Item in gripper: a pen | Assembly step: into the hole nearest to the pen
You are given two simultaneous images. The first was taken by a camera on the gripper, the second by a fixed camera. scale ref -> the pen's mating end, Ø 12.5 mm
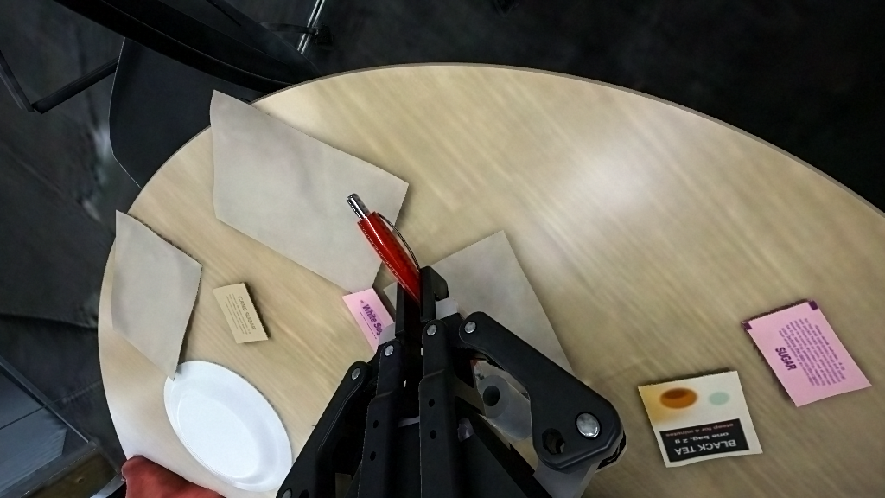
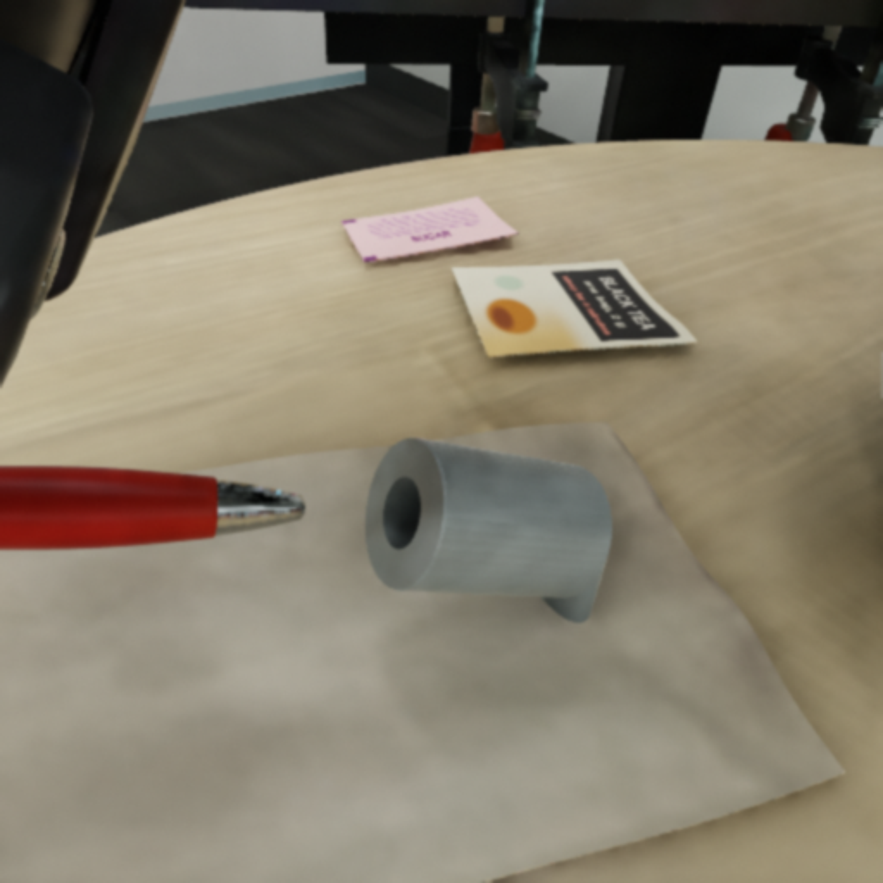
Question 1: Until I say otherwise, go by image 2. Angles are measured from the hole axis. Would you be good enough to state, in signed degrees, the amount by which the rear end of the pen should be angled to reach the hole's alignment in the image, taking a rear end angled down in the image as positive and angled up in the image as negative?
-6°

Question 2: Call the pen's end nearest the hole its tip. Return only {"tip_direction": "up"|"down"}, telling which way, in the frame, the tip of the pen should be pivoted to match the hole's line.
{"tip_direction": "down"}

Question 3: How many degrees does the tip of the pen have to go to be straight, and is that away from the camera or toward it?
12°, away from the camera

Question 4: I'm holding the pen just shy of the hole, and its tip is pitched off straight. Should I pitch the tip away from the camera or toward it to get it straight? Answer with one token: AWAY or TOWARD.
AWAY

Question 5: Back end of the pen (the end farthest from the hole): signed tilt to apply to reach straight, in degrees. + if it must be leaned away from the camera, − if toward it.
-12°

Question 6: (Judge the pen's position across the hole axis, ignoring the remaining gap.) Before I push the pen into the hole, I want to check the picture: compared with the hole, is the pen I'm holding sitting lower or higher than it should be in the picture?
lower

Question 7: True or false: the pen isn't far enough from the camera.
False

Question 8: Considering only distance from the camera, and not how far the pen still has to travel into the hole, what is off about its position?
It is too far from the camera

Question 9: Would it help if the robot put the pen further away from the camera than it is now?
No
